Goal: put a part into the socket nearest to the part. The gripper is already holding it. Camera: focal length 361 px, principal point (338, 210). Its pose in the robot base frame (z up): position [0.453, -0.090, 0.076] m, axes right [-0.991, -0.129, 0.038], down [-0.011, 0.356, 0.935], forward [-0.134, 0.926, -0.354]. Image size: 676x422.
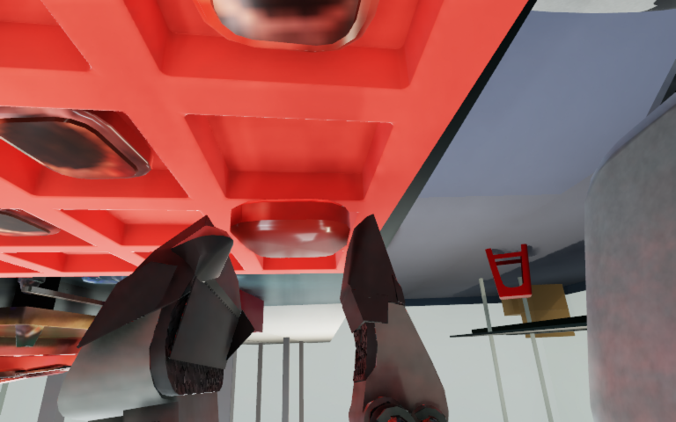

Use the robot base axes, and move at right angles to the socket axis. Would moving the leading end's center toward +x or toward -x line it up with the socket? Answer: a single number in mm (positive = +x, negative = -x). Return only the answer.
0

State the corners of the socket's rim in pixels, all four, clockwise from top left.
(182, 115), (398, 121), (363, 201), (225, 200)

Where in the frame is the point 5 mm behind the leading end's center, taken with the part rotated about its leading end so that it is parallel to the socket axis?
(293, 232)

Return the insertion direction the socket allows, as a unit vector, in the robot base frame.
[0.00, 0.00, -1.00]

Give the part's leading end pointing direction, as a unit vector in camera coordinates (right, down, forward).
[-0.03, -0.95, 0.31]

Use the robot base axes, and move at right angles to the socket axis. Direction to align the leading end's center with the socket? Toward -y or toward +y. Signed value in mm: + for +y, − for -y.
-3

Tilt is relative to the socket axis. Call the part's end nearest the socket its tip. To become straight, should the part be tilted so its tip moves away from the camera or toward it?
It should be tilted so its tip moves away from the camera.

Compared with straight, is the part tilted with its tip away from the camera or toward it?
It's tilted with its tip toward the camera.

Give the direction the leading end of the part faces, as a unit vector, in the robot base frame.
[0.00, -0.05, -1.00]

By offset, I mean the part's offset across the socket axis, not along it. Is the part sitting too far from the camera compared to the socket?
Yes

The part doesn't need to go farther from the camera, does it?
No, it doesn't.

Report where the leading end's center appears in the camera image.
(293, 216)

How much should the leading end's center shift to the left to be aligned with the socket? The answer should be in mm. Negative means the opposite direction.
0

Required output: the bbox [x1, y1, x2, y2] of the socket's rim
[182, 115, 398, 201]

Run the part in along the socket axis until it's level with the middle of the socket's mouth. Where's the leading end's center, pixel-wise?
(294, 172)

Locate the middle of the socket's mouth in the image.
(294, 168)

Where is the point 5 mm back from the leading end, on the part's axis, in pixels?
(293, 232)

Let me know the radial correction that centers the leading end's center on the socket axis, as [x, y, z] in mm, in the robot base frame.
[-0.2, -2.7, 0.0]
